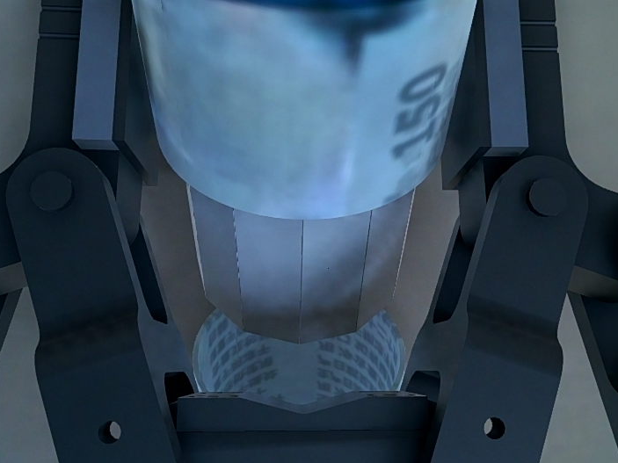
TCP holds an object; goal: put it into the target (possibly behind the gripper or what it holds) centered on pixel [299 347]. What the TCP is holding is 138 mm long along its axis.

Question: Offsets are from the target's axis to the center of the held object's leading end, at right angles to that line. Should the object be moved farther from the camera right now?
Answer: No
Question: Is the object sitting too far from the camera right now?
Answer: Yes
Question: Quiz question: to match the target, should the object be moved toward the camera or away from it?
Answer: Toward it
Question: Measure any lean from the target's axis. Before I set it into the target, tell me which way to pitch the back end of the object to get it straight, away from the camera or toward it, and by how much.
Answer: Away from the camera by 9°
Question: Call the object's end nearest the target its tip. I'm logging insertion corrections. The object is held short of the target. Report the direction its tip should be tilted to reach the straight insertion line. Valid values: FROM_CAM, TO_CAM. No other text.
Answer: TO_CAM
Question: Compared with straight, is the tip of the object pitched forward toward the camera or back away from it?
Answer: The tip is pitched back away from the camera.
